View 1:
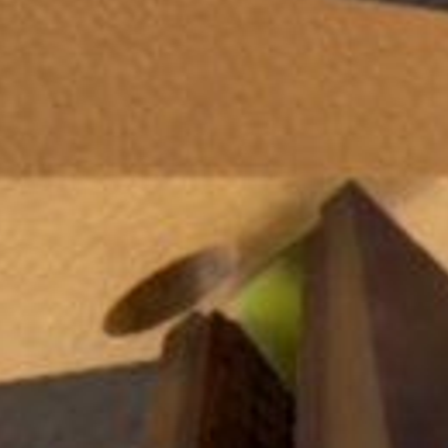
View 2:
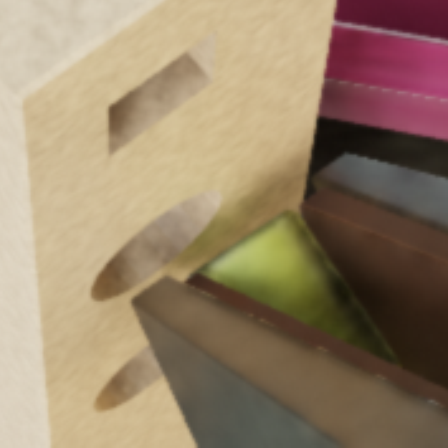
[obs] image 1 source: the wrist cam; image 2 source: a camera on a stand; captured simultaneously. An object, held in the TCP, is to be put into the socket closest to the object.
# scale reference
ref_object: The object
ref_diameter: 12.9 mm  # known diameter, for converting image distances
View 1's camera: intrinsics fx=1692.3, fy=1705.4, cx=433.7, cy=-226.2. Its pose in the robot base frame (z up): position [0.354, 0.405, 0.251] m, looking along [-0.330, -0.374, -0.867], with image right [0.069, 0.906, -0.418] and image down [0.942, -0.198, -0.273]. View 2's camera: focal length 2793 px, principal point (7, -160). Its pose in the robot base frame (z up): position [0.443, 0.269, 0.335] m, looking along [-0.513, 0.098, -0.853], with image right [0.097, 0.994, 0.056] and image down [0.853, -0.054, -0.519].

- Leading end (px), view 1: (274, 259)
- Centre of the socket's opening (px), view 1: (171, 291)
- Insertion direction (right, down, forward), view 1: [-0.53, -0.71, 0.48]
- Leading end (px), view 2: (236, 241)
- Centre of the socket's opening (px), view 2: (156, 246)
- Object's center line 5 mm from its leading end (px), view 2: (266, 285)
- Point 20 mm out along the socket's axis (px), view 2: (294, 416)
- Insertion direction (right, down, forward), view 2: [-0.59, -0.70, 0.39]
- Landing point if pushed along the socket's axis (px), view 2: (221, 222)
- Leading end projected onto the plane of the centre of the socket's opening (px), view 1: (264, 241)
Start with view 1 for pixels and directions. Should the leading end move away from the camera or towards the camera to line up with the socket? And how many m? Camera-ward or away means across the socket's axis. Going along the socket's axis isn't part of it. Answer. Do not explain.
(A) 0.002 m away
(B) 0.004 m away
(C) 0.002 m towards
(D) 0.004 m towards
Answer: C
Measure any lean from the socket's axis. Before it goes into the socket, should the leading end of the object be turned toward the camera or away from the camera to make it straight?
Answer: away
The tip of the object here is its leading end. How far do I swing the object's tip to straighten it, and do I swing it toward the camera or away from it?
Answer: 14°, away from the camera
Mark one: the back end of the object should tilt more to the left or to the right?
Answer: left
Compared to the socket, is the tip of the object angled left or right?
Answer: Left.
